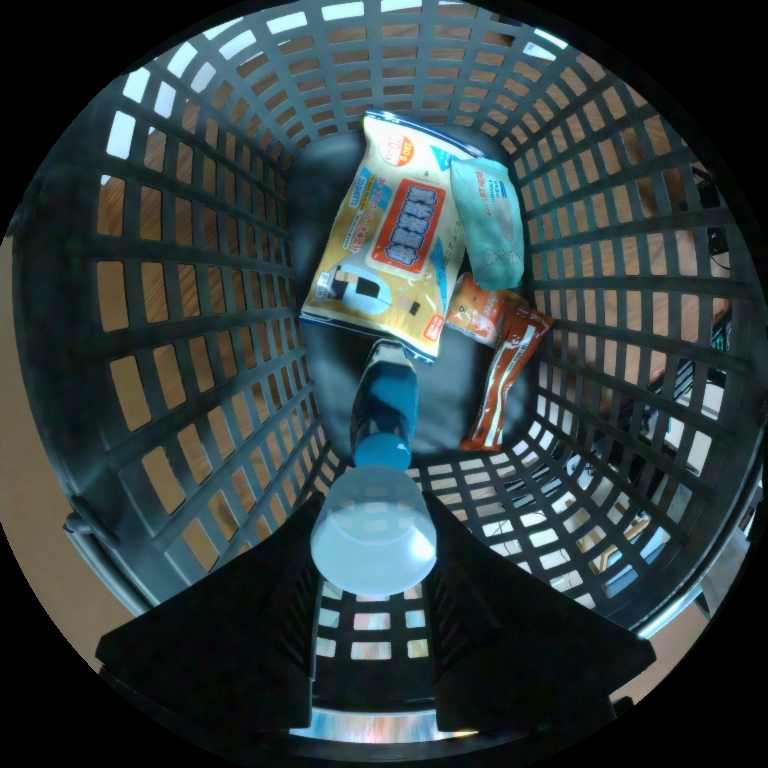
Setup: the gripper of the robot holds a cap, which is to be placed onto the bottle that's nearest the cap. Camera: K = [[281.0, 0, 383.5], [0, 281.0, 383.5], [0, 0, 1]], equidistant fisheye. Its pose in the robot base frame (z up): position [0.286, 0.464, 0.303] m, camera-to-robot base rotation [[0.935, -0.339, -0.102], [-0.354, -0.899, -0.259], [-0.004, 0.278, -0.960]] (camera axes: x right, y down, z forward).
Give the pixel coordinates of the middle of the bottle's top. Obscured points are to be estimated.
(382, 459)

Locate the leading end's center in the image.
(375, 508)

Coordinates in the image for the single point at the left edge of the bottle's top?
(354, 458)

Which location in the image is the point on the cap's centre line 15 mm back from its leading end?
(374, 531)

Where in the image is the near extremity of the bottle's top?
(383, 433)

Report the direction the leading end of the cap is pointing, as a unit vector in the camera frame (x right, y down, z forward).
[-0.02, -0.05, 1.00]

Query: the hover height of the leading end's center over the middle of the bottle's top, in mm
35

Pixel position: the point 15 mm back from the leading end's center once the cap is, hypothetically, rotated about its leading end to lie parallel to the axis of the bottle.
(373, 540)

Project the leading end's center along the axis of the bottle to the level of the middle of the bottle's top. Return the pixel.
(377, 455)

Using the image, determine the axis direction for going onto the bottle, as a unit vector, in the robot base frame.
[0.00, 0.00, -1.00]

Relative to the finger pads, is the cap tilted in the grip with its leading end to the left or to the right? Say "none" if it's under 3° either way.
none

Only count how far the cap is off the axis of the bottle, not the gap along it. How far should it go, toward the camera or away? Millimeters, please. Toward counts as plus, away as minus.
-2 mm

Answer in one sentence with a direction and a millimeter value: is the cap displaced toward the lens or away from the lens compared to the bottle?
It is displaced 2 mm toward the lens.

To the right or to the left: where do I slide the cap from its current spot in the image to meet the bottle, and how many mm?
To the right, 2 mm

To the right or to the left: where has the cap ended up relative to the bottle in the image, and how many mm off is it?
To the left, 2 mm

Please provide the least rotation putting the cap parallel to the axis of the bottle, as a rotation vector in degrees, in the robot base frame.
[12, -6, 0]

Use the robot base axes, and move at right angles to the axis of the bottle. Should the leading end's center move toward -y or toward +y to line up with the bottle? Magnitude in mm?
3 mm -y

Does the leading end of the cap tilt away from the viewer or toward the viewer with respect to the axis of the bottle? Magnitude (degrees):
13.3° away

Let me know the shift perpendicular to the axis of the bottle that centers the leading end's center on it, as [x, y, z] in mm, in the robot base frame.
[1.5, -2.6, 0.0]
